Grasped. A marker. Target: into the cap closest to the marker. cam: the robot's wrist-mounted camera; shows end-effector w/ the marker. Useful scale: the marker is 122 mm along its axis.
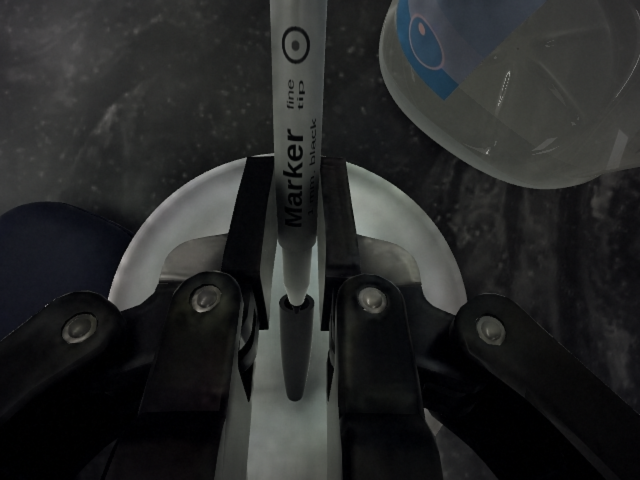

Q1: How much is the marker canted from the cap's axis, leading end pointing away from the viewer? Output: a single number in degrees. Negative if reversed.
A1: 15
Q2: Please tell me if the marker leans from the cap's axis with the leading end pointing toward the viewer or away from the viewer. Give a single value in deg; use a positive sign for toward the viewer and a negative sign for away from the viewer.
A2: -15
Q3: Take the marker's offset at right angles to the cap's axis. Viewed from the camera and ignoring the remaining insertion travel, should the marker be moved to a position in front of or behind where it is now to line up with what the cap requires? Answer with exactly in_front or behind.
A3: behind
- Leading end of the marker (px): (296, 313)
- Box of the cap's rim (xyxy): [283, 295, 309, 310]
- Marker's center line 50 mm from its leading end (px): (297, 195)
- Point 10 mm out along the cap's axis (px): (297, 279)
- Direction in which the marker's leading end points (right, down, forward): [-0.04, 0.72, 0.69]
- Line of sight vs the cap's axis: 53°
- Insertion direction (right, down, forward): [-0.04, 0.88, 0.48]
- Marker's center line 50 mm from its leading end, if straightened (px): (299, 171)
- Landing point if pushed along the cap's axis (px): (296, 320)
